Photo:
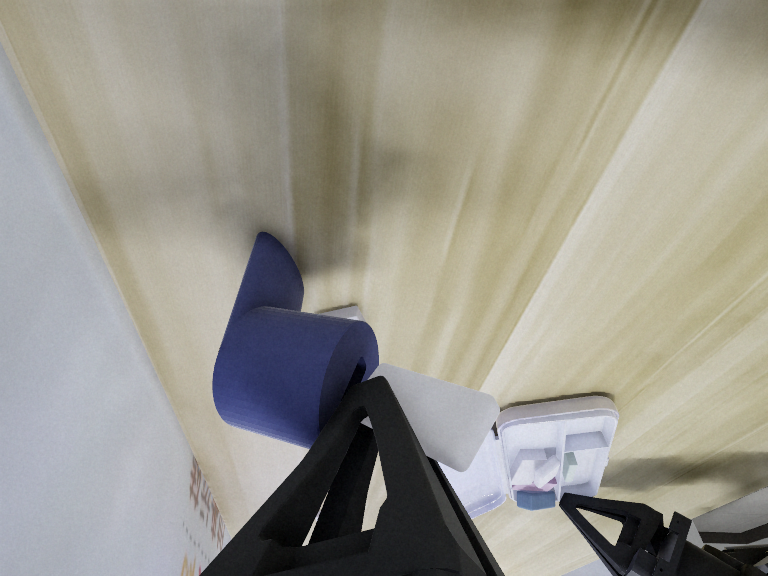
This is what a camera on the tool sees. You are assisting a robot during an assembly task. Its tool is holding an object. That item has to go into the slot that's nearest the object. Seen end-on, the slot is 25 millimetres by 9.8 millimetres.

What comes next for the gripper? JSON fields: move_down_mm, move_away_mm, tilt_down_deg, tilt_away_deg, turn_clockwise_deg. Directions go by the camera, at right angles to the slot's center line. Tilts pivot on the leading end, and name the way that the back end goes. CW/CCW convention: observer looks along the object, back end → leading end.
{"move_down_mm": 0.2, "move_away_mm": 0.4, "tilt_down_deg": -6, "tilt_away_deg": 26, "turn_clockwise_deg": -2}
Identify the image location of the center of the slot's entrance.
(353, 386)
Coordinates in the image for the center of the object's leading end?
(367, 389)
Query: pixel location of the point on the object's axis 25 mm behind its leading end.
(413, 407)
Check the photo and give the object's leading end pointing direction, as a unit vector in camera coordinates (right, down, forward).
[-0.66, -0.06, 0.75]
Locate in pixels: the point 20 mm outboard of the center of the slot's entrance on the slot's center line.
(401, 397)
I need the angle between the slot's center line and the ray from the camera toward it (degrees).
66
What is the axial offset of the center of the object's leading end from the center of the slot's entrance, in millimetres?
6
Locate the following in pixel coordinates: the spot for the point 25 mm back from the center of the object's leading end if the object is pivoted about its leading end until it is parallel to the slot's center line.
(430, 403)
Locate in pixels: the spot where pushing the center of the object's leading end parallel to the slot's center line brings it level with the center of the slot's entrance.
(352, 386)
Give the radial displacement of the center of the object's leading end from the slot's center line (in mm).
0
